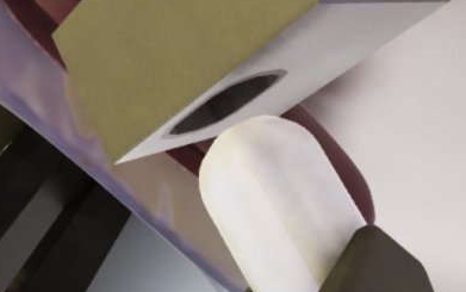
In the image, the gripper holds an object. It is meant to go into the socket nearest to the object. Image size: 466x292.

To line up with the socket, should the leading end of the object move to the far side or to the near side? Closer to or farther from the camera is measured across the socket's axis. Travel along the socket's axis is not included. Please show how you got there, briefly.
Leading end at (234, 127), socket at (223, 105)
Gap along the axis ≈ 7.9 mm
Pushed straight in, it lands at (215, 89)
Its miss has a component of 17.8 px to the near side
Scale that way ≈ 1.13 px/mm
Offset = 17.8 / 1.13 = 15.8 mm
Final answer: Far side
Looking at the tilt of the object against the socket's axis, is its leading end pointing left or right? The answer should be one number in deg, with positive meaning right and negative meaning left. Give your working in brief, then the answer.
Leading end at (234, 127)
20 mm back along its center line: (289, 222)
If it were straight, that would be at (284, 225)
The difference has a component of 6.1 px right
At about 5.58 px/mm, that's 6.1 / 5.58 = 1.1 mm
Its tail end leans asin(1.1 / 20) = 3° that way, so its leading end points left
Final answer: -3
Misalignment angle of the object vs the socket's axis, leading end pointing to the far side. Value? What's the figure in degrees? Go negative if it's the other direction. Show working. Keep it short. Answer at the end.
If it were straight, the object would be seen about 80° from end-on
It's seen about 83° from end-on
Its tail end leans 83 - 80 = 3° to the far side, so its leading end points to the near side
Final answer: -3
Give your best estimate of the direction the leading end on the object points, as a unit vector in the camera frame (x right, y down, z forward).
[-0.50, -0.86, 0.13]
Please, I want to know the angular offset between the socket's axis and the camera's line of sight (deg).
78
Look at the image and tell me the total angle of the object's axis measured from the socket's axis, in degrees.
5
